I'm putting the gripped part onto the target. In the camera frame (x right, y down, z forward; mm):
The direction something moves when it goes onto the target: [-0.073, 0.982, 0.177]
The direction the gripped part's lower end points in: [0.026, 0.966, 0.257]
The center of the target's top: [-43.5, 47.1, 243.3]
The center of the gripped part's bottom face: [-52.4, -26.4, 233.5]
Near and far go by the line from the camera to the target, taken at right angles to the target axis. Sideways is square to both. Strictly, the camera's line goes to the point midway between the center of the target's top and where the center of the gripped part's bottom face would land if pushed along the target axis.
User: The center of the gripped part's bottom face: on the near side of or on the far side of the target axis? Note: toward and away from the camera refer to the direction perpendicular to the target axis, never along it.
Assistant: far side
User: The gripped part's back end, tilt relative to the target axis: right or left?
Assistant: left
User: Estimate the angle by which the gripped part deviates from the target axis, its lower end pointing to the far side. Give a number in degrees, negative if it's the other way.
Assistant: 4
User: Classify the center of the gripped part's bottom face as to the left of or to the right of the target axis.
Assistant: left
